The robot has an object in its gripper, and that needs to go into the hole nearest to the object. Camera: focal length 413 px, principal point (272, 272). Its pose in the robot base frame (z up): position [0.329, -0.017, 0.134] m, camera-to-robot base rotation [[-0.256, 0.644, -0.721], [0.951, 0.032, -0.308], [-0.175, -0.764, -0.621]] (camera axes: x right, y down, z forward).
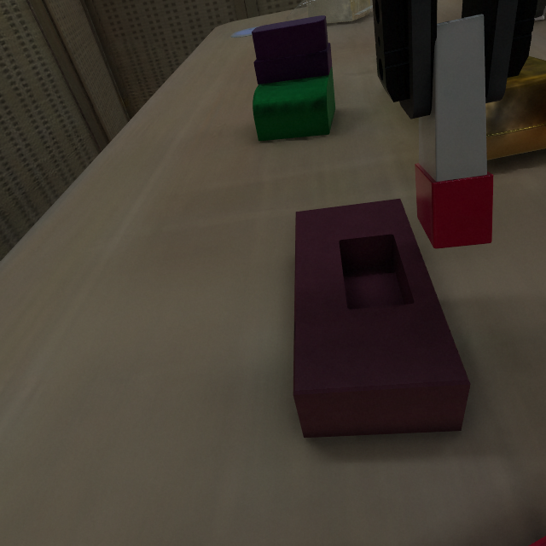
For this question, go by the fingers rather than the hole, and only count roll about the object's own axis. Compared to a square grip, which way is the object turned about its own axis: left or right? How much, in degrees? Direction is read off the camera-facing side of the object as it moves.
Left, 5.8°
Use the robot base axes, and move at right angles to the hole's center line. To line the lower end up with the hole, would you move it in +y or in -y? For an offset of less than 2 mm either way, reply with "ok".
-y
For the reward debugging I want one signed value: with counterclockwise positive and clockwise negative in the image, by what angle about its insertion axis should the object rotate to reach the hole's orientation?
4.0°
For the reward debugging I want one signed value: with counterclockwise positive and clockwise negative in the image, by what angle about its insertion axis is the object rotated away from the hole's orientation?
-4.0°
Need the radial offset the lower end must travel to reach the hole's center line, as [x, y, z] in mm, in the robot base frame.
[4.8, -27.5, 0.0]
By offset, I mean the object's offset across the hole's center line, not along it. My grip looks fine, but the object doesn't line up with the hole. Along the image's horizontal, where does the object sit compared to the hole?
To the right of it.
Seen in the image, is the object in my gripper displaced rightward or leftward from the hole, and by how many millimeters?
Rightward, 28 mm
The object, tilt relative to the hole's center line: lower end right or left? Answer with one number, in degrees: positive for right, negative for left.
4.7
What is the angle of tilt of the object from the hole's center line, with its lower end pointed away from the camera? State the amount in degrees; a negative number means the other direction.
-16.0
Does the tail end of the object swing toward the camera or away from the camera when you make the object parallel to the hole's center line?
Toward
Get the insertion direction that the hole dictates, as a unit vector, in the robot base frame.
[0.00, 0.00, -1.00]
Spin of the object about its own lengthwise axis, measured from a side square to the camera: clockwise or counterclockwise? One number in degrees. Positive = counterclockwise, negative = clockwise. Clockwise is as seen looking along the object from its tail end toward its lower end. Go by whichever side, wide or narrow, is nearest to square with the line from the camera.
11.3
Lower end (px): (450, 228)
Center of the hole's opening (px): (372, 268)
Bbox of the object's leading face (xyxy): [416, 211, 492, 249]
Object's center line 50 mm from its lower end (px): (447, 79)
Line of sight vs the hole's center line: 50.5°
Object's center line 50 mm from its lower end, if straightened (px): (465, 84)
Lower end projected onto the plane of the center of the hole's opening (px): (446, 262)
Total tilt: 16.7°
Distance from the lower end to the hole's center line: 28 mm
